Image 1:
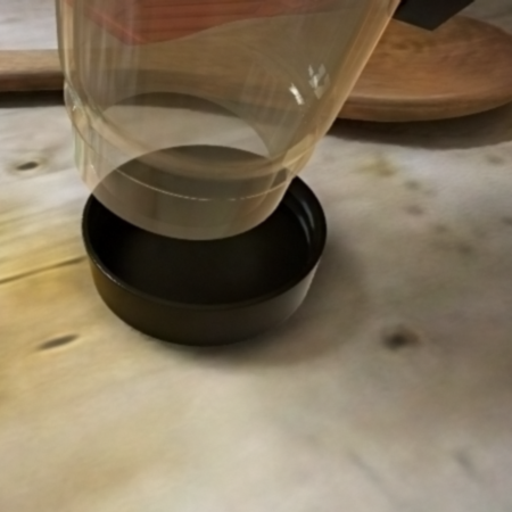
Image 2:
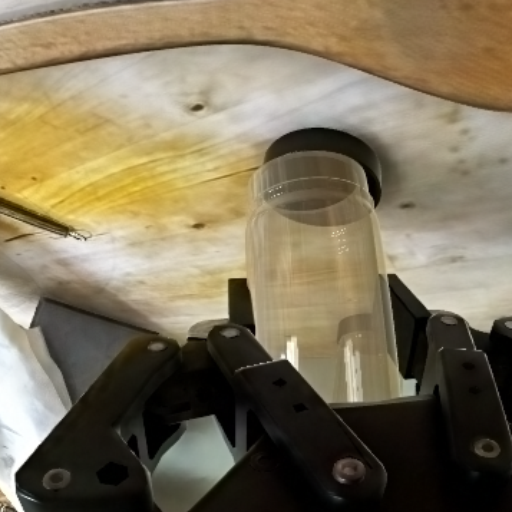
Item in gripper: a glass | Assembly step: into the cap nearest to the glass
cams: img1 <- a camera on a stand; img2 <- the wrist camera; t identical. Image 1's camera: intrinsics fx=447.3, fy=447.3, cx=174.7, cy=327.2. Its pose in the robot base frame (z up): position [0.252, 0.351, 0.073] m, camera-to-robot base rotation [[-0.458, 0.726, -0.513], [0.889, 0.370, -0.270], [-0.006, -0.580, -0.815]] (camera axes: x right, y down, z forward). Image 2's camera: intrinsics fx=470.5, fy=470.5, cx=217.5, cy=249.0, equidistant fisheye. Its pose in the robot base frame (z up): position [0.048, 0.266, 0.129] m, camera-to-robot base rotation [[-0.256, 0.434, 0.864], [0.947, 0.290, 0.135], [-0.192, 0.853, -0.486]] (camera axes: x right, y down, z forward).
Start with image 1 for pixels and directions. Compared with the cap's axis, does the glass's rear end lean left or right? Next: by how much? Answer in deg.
right, 10.3 deg

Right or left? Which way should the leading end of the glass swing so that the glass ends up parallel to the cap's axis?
right

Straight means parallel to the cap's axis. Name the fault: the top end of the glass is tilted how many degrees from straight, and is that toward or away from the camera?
7.3 degrees toward the camera

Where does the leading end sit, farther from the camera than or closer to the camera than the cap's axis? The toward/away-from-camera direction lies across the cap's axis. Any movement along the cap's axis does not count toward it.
farther
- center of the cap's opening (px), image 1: [203, 214]
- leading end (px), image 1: [183, 154]
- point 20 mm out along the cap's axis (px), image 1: [208, 120]
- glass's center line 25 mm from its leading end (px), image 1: [212, 28]
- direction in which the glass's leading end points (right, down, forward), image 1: [-0.17, 0.46, 0.87]
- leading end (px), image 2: [307, 185]
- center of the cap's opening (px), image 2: [319, 192]
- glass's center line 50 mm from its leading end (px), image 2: [319, 315]
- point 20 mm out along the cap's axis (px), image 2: [316, 234]
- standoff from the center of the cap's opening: 6 mm
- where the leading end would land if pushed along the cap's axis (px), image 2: [308, 173]
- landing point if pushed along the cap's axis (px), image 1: [182, 179]

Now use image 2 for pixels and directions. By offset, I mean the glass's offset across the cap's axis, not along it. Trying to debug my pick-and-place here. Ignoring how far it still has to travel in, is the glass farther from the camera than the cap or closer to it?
Closer

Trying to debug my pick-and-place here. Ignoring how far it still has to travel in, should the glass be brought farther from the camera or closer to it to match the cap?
Farther
